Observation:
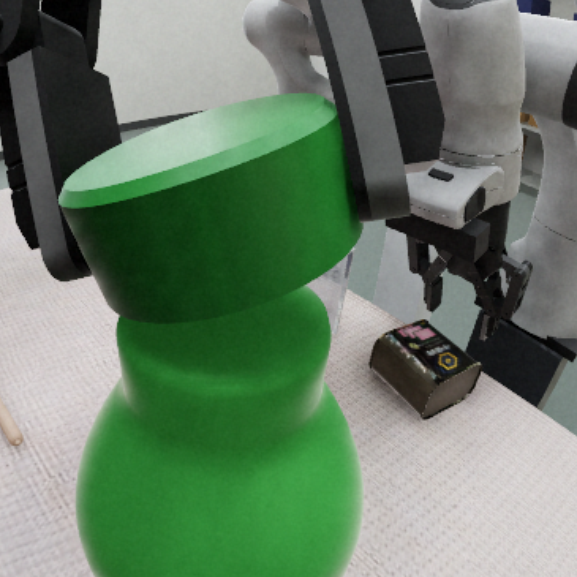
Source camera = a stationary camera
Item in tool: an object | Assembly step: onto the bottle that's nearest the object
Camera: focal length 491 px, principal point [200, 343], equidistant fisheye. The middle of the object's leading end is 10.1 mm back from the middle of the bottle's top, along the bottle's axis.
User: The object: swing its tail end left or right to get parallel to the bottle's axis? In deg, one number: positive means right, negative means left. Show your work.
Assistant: Lower end at [229, 243]
10 mm back along its center line: [207, 181]
If it were straight, that would be at [230, 179]
The difference has a component of 22.2 px left
At about 7.17 px/mm, that's 22.2 / 7.17 = 3.1 mm
Its tail end leans asin(3.1 / 10) = 18° that way, so its lower end points right
Answer: +18
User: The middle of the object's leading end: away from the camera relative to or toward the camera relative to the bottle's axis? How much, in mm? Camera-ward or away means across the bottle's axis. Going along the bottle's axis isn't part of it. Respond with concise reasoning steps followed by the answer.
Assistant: Lower end at [229, 243], bottle at [224, 310]
Gap along the axis ≈ 10.1 mm
Pushed straight on, it lands at [227, 300]
Its miss has a component of 10.3 px away from the camera
Scale that way ≈ 3.5 px/mm
Offset = 10.3 / 3.5 = 2.9 mm
Answer: Away, 2.9 mm
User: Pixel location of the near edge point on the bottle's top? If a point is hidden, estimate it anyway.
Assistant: [222, 383]
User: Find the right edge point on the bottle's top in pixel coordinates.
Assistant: [330, 313]
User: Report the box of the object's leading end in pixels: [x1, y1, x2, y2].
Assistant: [104, 189, 363, 323]
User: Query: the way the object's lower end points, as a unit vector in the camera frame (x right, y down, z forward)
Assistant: [0.32, 0.78, 0.53]
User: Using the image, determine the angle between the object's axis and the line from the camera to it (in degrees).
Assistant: 67°
